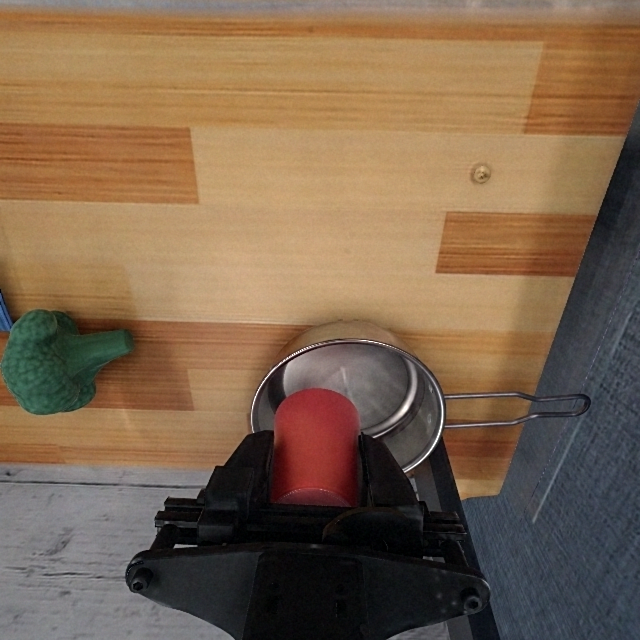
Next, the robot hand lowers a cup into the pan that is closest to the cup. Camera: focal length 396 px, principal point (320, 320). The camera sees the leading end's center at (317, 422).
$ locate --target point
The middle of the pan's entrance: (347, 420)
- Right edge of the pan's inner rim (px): (438, 420)
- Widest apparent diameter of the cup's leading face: 86 px
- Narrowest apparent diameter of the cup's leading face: 67 px
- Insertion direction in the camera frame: [0.02, -0.48, 0.88]
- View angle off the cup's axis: 41°
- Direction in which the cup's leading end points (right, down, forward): [0.03, -0.45, 0.90]
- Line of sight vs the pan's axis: 43°
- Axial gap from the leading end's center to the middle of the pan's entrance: 2 mm
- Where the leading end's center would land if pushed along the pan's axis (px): (317, 420)
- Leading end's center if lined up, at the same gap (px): (347, 423)
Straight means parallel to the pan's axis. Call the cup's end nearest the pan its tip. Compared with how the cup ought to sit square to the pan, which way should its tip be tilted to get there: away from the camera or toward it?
Toward it
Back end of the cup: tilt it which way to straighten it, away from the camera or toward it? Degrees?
Away from the camera, 2°
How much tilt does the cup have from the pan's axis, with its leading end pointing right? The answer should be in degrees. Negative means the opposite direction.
0
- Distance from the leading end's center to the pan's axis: 15 mm
